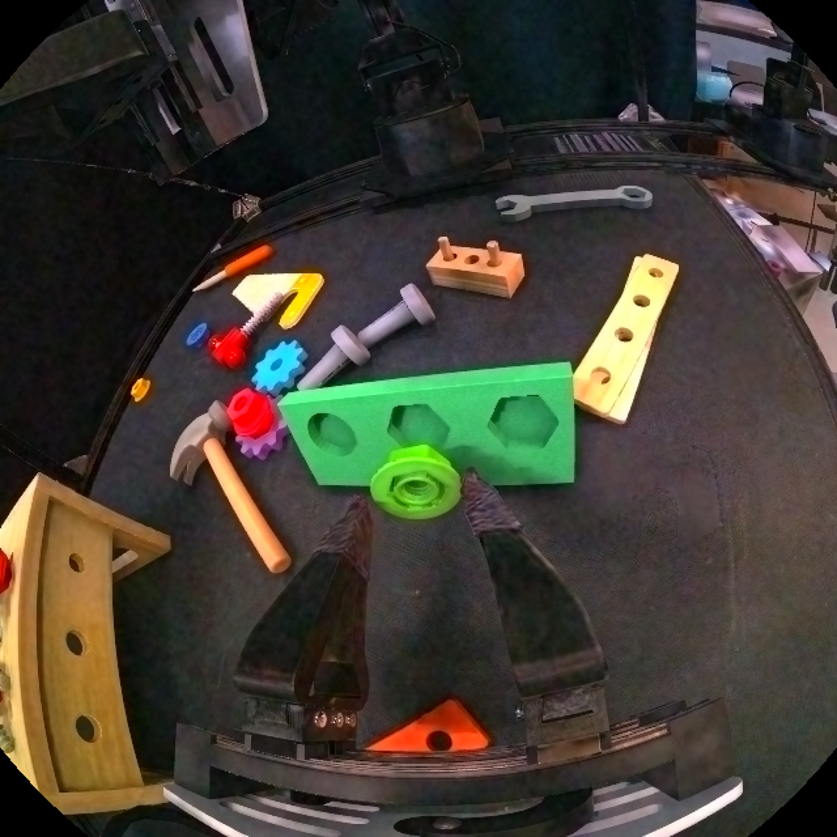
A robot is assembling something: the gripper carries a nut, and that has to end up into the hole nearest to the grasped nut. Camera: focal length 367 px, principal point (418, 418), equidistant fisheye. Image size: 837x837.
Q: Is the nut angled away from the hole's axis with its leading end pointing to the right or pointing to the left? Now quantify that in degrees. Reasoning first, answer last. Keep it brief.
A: Leading end at (416, 468)
10 mm back along its center line: (416, 487)
If it were straight, that would be at (410, 486)
The difference has a component of 6.4 px to the right
At about 2.65 px/mm, that's 6.4 / 2.65 = 2.4 mm
Its rear end leans asin(2.4 / 10) = 14° that way, so its leading end points to the left
=> Left, 14°
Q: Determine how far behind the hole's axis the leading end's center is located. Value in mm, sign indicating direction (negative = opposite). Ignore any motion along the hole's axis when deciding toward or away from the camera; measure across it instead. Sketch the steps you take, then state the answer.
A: Leading end at (416, 468), hole at (418, 430)
Gap along the axis ≈ 28.7 mm
Pushed straight in, it lands at (433, 426)
Its miss has a component of 9.5 px toward the viewer
Scale that way ≈ 1.67 px/mm
Offset = 9.5 / 1.67 = 5.7 mm
=> -5.7
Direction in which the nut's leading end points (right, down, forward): [0.01, -0.61, 0.80]
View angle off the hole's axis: 40°
